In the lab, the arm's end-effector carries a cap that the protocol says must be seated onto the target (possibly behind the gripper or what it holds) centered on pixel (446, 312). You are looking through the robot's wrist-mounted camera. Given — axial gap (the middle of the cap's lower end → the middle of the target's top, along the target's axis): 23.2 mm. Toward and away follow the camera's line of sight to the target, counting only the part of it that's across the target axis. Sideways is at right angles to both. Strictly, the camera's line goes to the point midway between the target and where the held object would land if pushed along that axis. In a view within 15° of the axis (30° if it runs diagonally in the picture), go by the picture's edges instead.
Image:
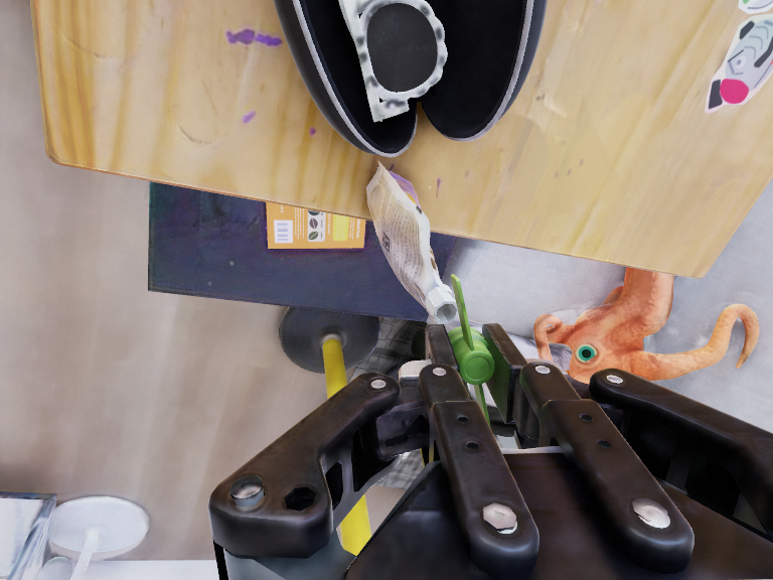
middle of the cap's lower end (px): (462, 347)
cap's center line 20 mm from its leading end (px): (478, 368)
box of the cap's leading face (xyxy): [439, 325, 484, 368]
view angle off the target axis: 40°
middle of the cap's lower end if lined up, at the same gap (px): (466, 345)
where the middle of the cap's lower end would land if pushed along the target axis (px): (443, 315)

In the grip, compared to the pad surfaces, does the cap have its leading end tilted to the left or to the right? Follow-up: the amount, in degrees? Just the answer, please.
left, 5°

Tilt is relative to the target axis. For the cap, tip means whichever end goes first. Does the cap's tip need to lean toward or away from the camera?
It needs to lean toward the camera.

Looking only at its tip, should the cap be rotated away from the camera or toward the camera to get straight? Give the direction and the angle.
Toward the camera, 18°
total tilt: 18°
